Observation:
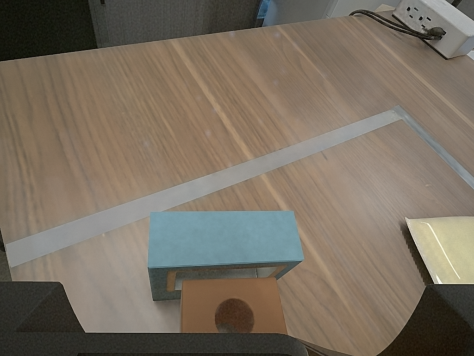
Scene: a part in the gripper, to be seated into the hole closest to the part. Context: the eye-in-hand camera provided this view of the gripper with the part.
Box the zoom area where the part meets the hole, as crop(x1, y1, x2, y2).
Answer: crop(100, 136, 320, 356)
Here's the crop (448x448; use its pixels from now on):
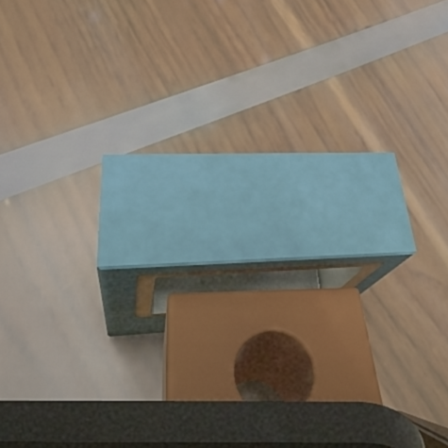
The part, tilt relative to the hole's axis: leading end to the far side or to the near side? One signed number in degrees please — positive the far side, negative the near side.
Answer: 12
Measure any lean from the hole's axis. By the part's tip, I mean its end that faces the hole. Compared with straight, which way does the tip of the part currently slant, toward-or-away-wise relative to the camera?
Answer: Away from the camera
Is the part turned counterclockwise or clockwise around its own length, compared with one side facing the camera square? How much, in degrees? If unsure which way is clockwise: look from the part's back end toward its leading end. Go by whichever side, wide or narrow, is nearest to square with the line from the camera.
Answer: 10° clockwise
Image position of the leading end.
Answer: x=256, y=318
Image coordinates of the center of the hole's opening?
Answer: x=250, y=291
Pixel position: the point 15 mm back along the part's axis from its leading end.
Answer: x=260, y=372
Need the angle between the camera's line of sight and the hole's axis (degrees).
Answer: 78
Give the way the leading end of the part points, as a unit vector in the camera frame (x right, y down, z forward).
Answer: [-0.11, -0.73, 0.68]
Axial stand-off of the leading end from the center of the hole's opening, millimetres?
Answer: 7.7 mm
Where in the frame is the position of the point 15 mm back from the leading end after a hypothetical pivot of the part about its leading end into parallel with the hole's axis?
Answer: x=260, y=374
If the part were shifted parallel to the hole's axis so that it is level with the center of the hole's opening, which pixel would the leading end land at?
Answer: x=253, y=292
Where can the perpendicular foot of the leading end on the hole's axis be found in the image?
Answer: x=253, y=318
